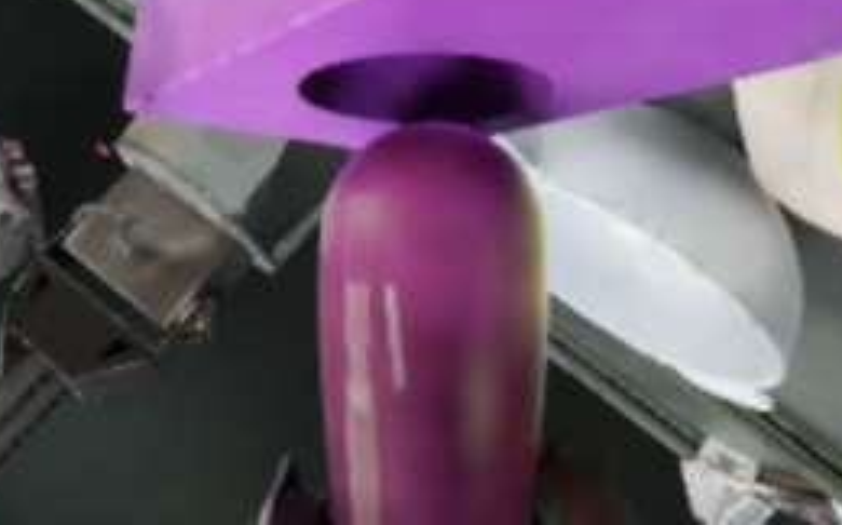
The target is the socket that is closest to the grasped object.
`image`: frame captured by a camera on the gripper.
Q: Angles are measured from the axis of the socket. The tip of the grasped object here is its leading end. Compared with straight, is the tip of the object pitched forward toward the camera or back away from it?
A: The tip is pitched back away from the camera.
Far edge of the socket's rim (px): (426, 123)
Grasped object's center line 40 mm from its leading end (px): (432, 438)
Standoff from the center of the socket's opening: 2.1 mm
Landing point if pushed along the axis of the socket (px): (433, 113)
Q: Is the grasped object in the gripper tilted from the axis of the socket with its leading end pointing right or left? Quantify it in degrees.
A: Right, 1°
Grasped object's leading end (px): (434, 127)
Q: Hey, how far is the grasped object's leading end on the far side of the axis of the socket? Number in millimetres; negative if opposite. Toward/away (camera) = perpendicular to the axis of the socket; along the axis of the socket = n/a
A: 10.9
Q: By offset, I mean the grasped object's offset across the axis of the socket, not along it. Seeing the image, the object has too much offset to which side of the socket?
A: The right
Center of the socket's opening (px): (425, 93)
